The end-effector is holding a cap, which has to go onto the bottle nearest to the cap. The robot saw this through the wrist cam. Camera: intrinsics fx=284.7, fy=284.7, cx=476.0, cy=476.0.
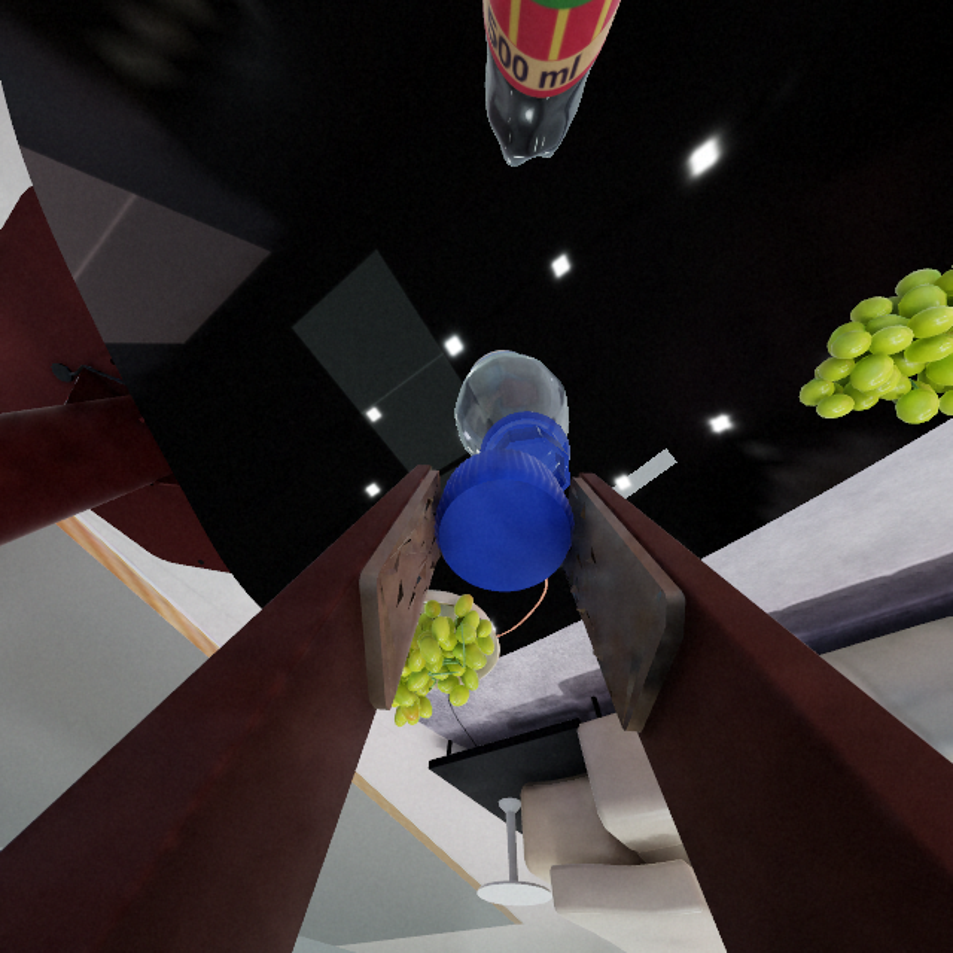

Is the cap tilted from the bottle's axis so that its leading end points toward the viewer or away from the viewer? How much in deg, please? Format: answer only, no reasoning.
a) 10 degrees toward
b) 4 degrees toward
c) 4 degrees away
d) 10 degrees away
c
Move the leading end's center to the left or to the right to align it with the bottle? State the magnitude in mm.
right, 9.6 mm
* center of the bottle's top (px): (530, 475)
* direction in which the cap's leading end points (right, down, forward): [0.05, -0.36, 0.93]
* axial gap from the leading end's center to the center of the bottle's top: 15.5 mm
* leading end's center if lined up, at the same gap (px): (539, 501)
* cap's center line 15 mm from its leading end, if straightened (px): (504, 541)
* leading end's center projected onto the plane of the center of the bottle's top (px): (498, 479)
